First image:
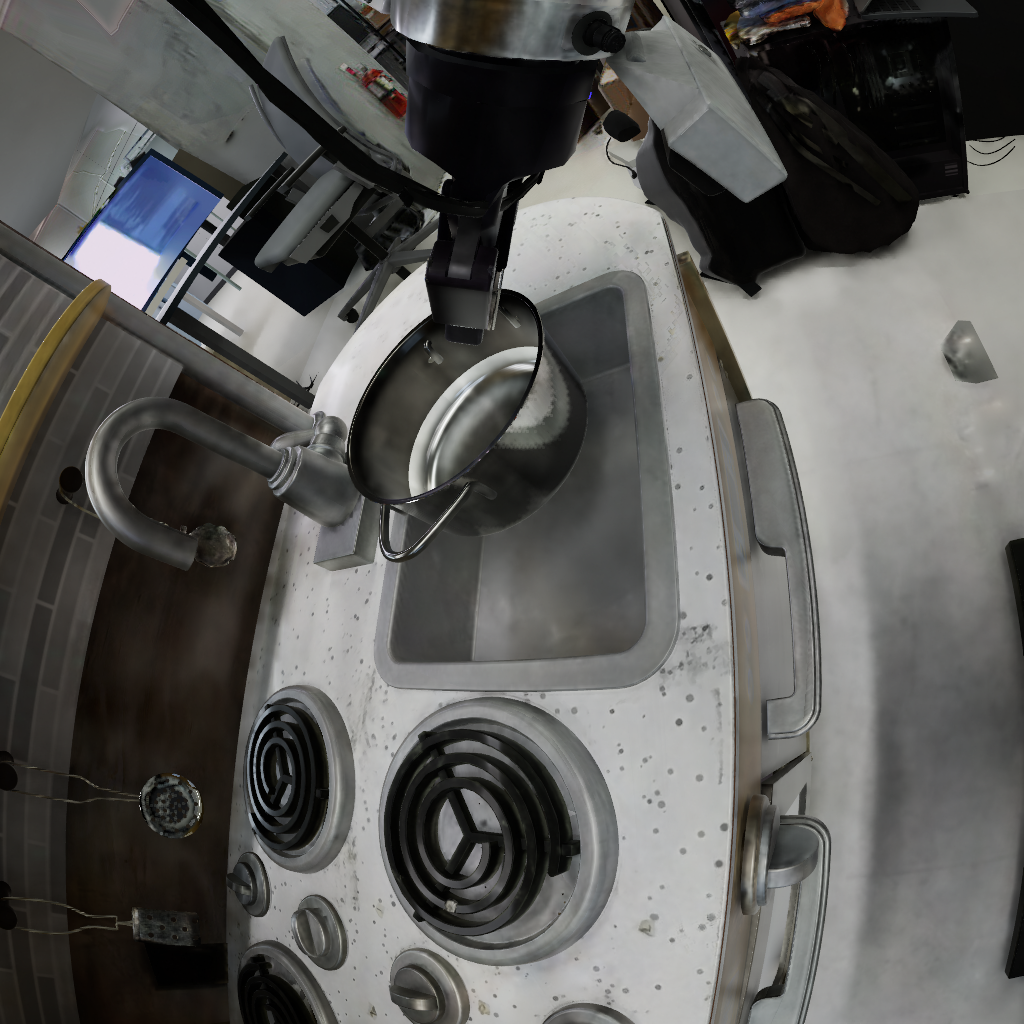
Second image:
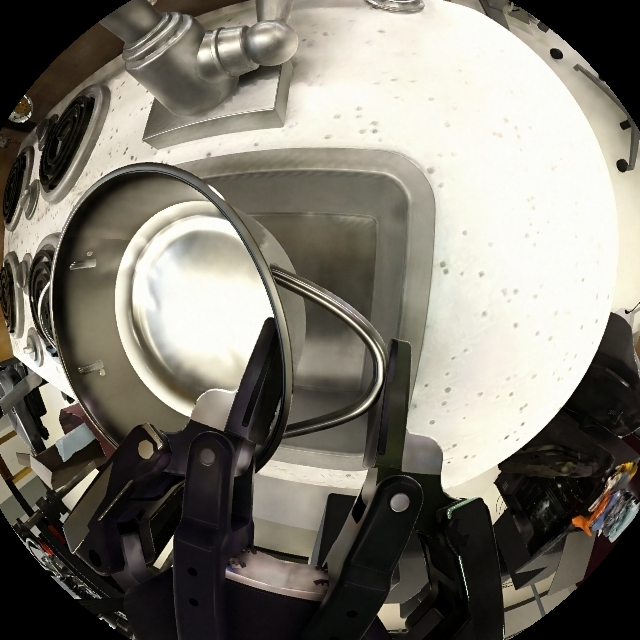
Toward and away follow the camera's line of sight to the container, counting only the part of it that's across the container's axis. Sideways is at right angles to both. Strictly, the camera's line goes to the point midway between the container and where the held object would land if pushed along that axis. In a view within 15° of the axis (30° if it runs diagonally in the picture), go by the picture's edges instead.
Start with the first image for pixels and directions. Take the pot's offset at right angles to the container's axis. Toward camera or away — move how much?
7.4 mm toward the camera.
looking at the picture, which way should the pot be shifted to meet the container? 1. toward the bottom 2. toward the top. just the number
1
